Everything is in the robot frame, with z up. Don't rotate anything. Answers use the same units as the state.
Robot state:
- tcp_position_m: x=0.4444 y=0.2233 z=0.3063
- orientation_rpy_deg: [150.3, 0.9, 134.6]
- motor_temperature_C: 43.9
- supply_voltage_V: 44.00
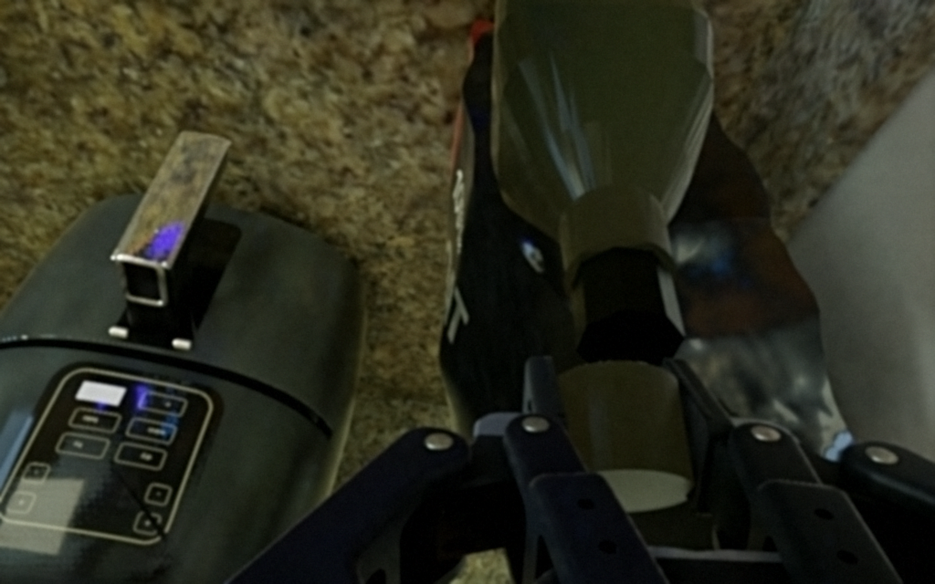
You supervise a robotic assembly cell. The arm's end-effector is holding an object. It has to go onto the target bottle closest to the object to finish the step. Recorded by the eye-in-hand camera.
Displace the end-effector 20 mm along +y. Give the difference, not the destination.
x=0.0000 y=0.0200 z=0.0000
